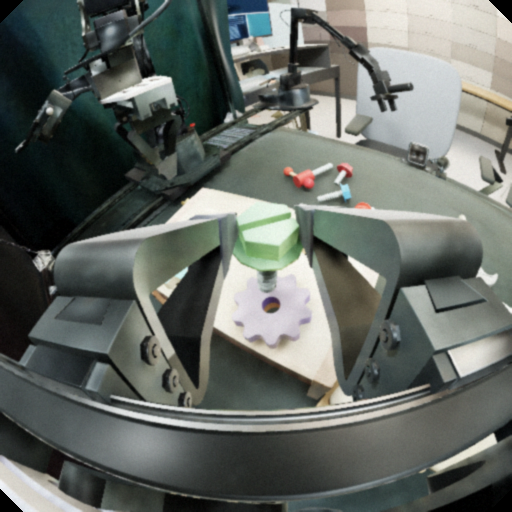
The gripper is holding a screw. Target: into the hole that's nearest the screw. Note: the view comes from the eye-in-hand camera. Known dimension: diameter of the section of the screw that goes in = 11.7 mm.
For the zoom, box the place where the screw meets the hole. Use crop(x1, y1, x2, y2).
crop(190, 220, 300, 330)
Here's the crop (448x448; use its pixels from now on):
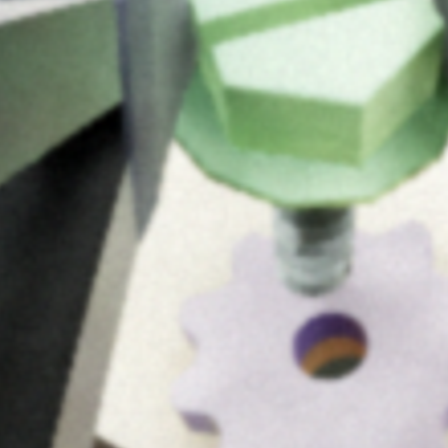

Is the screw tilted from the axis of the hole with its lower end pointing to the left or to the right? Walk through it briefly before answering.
Lower end at (310, 268)
50 mm back along its center line: (309, 55)
If it were straight, that would be at (246, 40)
The difference has a component of 56.1 px to the right
At about 8.88 px/mm, that's 56.1 / 8.88 = 6.3 mm
Its tail end leans asin(6.3 / 50) = 7° that way, so its lower end points to the left
Answer: left

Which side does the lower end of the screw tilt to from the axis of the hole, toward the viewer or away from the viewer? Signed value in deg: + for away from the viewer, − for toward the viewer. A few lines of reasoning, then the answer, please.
If it were straight, the screw would be seen about 32° from end-on
It's seen about 28° from end-on
Its tail end leans 32 - 28 = 4° toward the viewer, so its lower end points away from the viewer
Answer: 4

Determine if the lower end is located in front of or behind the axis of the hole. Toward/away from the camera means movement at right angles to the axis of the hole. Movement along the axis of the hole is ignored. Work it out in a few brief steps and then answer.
Lower end at (310, 268), hole at (329, 345)
Gap along the axis ≈ 9.2 mm
Pushed straight in, it lands at (318, 297)
Its miss has a component of 49.7 px away from the viewer
Scale that way ≈ 5.46 px/mm
Offset = 49.7 / 5.46 = 9.1 mm
Answer: behind

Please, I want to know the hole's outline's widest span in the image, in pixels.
76

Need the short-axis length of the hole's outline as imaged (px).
67

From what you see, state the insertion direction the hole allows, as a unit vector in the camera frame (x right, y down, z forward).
[0.18, 0.62, 0.77]

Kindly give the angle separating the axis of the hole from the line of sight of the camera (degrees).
28
